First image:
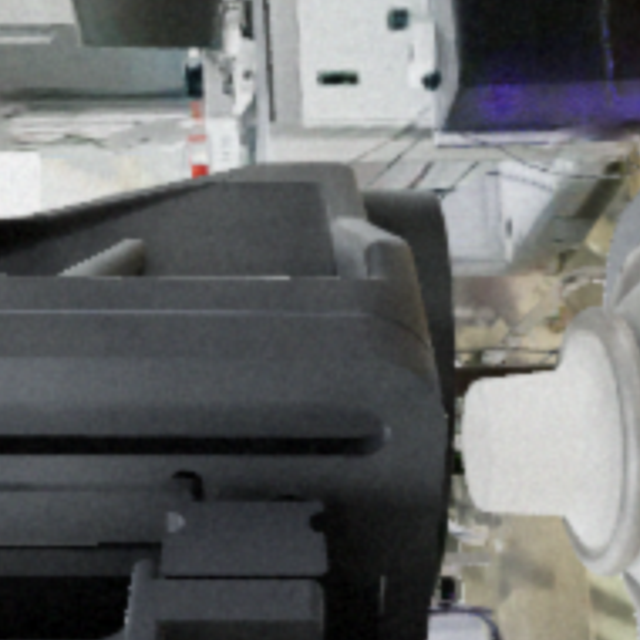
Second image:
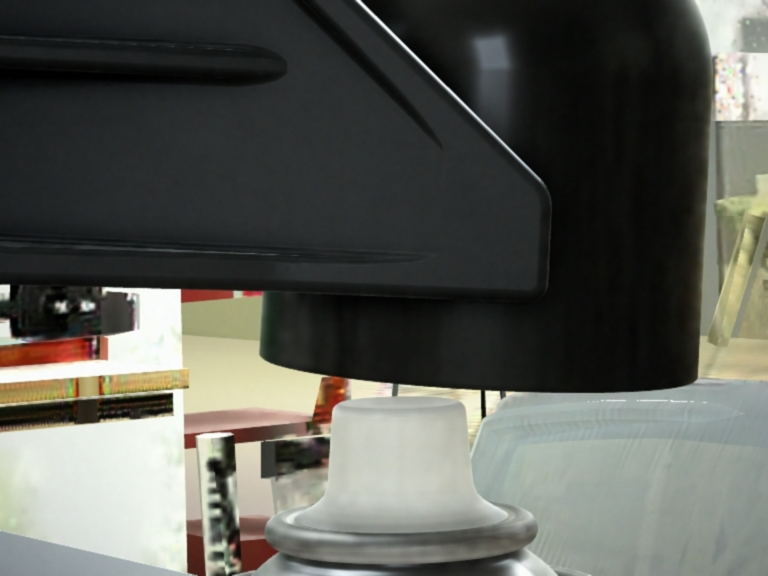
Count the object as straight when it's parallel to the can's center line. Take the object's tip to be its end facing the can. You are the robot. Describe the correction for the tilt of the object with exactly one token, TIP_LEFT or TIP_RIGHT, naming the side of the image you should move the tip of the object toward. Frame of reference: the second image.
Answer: TIP_RIGHT
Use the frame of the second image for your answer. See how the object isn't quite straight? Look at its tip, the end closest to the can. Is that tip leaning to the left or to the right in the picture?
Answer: Left
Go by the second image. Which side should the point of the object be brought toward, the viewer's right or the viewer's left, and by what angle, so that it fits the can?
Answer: The viewer's right, 4°
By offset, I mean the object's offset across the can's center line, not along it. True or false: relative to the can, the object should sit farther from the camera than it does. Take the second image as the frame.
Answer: True
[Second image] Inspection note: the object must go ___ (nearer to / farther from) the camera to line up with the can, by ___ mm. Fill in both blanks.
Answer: Farther from, 2.2 mm
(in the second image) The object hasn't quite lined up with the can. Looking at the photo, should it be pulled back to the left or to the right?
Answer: It should be pulled back to the left.
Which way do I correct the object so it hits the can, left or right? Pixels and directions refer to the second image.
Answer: left
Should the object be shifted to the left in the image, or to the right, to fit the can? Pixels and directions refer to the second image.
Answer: It should be shifted to the left.
